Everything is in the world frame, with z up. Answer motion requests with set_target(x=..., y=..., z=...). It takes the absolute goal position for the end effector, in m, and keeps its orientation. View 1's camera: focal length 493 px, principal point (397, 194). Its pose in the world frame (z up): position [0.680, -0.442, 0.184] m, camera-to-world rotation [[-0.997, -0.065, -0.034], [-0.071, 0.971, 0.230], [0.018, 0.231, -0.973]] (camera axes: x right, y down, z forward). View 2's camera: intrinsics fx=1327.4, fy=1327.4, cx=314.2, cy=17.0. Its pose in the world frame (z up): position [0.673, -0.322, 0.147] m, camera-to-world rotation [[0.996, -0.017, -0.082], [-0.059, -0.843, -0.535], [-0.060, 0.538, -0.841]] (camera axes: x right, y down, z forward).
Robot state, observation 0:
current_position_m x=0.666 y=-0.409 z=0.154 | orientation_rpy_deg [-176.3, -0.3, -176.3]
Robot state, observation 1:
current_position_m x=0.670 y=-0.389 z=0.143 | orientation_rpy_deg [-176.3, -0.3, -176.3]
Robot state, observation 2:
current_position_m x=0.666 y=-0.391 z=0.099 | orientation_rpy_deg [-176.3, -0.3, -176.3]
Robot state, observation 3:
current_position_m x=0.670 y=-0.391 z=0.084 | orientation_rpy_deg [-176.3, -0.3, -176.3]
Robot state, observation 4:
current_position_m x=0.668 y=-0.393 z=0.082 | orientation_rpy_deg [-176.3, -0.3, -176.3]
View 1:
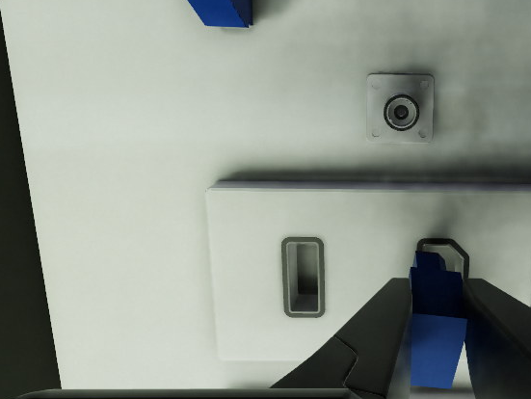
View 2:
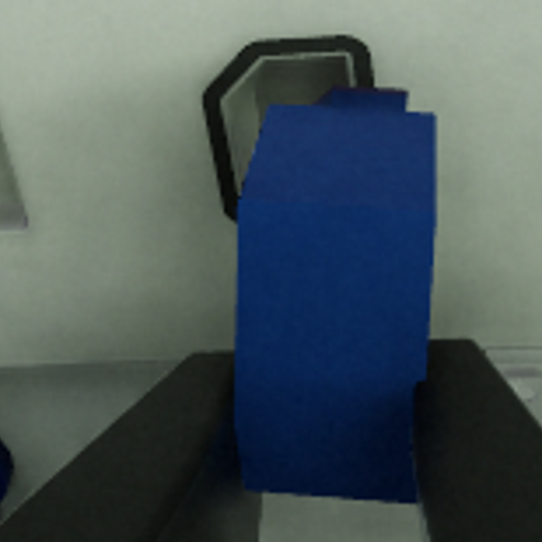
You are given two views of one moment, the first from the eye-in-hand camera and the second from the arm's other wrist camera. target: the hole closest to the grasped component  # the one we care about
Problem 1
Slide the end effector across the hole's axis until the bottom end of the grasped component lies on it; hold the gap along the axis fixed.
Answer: set_target(x=0.663, y=-0.392, z=0.082)
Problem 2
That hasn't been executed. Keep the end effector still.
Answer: set_target(x=0.668, y=-0.393, z=0.082)
